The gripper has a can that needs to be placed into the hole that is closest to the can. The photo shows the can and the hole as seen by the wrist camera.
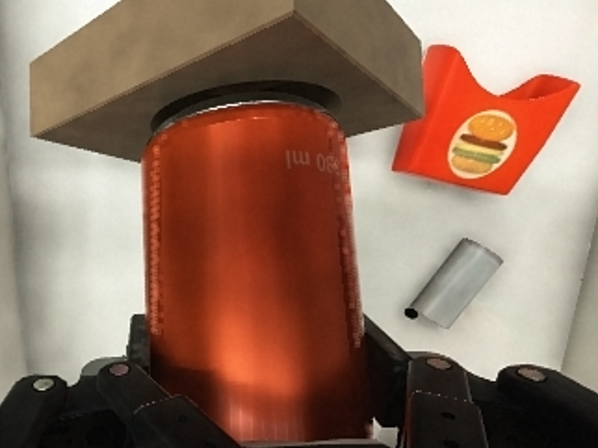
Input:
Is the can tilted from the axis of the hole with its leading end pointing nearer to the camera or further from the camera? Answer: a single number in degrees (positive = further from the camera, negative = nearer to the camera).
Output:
5
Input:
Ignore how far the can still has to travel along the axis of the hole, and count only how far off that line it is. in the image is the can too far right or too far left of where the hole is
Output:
too far left
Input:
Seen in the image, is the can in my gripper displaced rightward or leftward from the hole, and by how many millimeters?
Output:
Leftward, 1.8 mm
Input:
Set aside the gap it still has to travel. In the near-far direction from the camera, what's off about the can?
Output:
It's too near the camera.
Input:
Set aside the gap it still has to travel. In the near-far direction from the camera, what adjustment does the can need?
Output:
Move it farther from the camera.
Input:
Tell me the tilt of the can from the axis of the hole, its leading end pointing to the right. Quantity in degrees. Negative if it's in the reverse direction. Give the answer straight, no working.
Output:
-1
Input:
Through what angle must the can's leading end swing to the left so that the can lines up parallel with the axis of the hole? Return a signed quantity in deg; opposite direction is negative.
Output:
-1
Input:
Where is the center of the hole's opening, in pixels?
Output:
(241, 121)
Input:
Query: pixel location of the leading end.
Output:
(236, 129)
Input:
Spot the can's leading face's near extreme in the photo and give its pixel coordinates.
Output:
(234, 89)
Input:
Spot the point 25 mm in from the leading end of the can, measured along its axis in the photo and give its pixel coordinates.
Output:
(241, 201)
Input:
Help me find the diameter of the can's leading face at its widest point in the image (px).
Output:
169
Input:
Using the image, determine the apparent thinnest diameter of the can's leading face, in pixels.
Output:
68
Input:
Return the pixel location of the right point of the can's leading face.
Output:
(323, 118)
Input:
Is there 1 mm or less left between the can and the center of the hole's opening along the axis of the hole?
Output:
no
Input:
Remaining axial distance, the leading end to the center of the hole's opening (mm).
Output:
6.9 mm
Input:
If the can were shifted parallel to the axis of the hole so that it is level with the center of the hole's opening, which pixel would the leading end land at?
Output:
(236, 109)
